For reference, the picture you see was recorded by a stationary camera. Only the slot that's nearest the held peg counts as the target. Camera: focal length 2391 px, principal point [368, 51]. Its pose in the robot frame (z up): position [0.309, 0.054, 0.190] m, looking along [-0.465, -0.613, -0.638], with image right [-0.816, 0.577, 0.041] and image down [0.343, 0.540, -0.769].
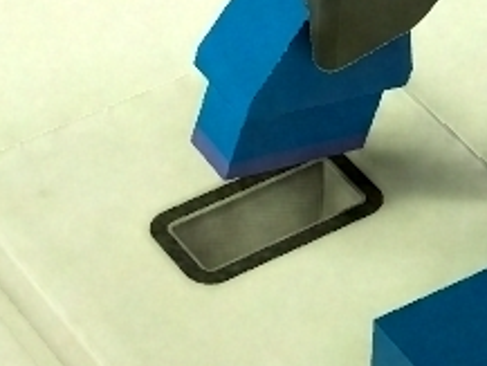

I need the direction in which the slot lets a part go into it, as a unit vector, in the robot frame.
[0.00, 0.00, -1.00]

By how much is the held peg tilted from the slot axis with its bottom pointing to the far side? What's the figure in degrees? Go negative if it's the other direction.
-4

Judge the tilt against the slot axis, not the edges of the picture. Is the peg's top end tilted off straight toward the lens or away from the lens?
Away from the lens, 4 degrees.

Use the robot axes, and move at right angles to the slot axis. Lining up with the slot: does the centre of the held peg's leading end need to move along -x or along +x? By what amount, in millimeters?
+x, 2.8 mm

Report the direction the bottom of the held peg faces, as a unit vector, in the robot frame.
[0.23, -0.08, -0.97]

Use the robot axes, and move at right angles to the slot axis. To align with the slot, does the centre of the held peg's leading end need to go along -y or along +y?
+y

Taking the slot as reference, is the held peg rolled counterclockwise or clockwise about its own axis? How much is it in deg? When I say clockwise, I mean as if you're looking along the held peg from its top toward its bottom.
0 degrees

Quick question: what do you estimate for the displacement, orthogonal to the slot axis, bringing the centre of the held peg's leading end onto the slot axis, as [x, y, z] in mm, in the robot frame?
[2.8, 2.4, 0.0]

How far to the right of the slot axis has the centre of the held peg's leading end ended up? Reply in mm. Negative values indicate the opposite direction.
0.9

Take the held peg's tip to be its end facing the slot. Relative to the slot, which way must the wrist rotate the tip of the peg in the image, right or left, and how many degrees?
Right, 14 degrees

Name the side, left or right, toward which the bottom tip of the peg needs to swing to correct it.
right

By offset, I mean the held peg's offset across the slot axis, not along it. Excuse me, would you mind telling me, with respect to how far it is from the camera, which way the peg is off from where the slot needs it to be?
Too far from the camera
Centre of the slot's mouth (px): [267, 212]
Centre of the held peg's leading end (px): [277, 144]
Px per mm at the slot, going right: 9.5
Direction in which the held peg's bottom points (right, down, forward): [-0.28, 0.78, 0.56]
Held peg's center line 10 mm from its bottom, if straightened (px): [279, 72]
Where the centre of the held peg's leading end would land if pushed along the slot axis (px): [276, 189]
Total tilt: 14 degrees
